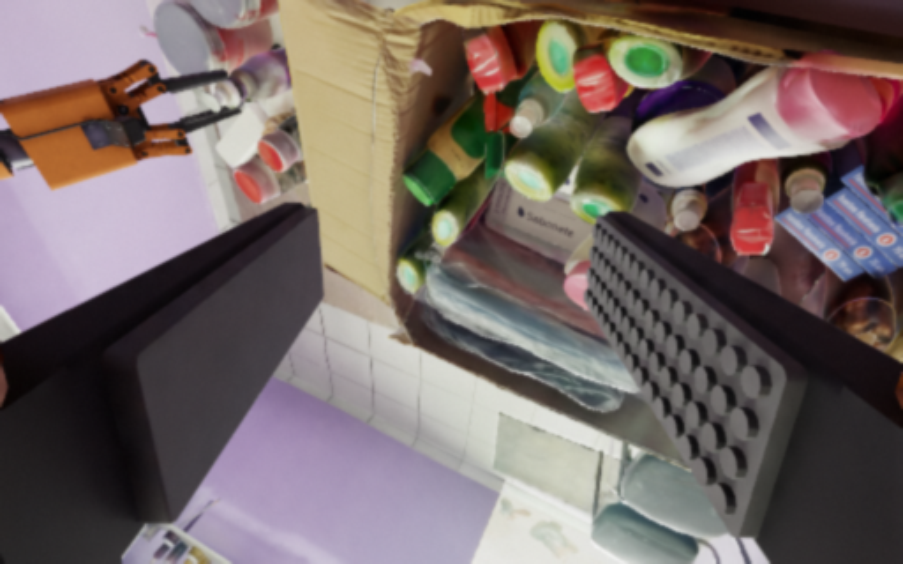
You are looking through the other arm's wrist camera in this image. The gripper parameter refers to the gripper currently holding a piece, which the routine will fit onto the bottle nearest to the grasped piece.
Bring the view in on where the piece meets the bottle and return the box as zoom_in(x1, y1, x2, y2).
zoom_in(120, 0, 300, 180)
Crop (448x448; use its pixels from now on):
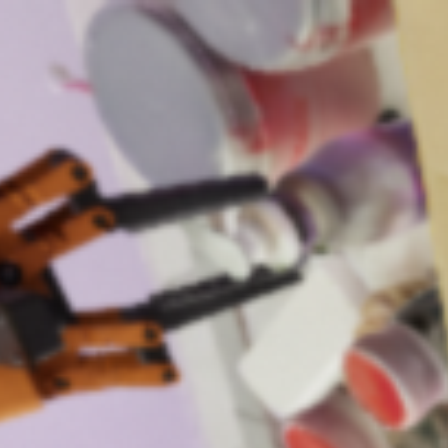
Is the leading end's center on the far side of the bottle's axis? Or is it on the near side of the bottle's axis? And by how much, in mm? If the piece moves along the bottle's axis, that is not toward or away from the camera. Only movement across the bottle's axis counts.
Unclear from this view: somewhere between 4.0 mm to the near side and 10.0 mm to the far side. I'd look again from closer, or from another side.
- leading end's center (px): (274, 230)
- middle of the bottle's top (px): (287, 223)
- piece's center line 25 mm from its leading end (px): (232, 251)
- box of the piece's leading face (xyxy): [248, 195, 301, 263]
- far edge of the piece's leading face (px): (256, 237)
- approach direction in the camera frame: [0.44, -0.57, 0.69]
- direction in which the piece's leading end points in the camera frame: [0.48, -0.62, 0.63]
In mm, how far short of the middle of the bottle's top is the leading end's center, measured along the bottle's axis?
Hard to tell at this size: probably 0 to 66 mm. A closer look would help.
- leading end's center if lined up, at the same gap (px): (274, 228)
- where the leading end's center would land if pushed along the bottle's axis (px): (287, 225)
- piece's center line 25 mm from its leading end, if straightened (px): (232, 247)
